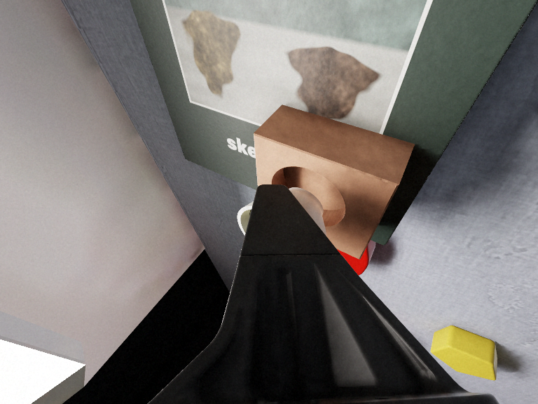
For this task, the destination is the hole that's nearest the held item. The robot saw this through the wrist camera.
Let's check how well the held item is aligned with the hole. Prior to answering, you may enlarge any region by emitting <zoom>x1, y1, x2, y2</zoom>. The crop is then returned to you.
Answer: <zoom>250, 120, 410, 280</zoom>
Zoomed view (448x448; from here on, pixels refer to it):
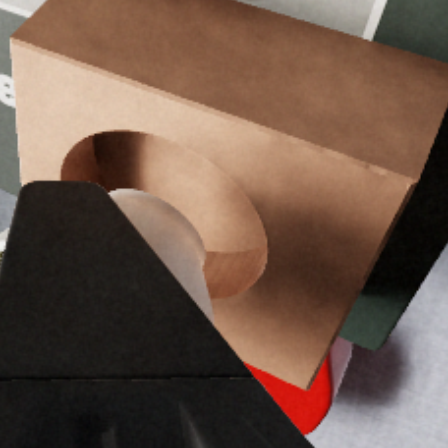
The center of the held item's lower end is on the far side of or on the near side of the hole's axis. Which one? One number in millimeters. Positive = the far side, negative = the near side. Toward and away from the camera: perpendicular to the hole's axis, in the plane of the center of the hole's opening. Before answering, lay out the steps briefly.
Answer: Leading end at (149, 235), hole at (157, 221)
Gap along the axis ≈ 4.8 mm
Pushed straight in, it lands at (162, 215)
Its miss has a component of 6.9 px to the near side
Scale that way ≈ 3.6 px/mm
Offset = 6.9 / 3.6 = 1.9 mm
Answer: -1.9
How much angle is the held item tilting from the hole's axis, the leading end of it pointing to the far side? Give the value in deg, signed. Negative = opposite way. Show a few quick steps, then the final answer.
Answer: Leading end at (149, 235)
10 mm back along its center line: (120, 277)
If it were straight, that would be at (122, 278)
The difference has a component of 0.7 px to the far side
At about 3.37 px/mm, that's 0.7 / 3.37 = 0.2 mm
Its rear end leans asin(0.2 / 10) = 1° that way, so its leading end points to the near side
Answer: -1
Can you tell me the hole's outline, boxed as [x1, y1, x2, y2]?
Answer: [60, 130, 267, 299]
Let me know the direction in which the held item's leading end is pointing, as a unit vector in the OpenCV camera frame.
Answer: [0.54, -0.67, 0.51]
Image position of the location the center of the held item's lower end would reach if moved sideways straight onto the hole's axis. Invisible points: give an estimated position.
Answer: (145, 240)
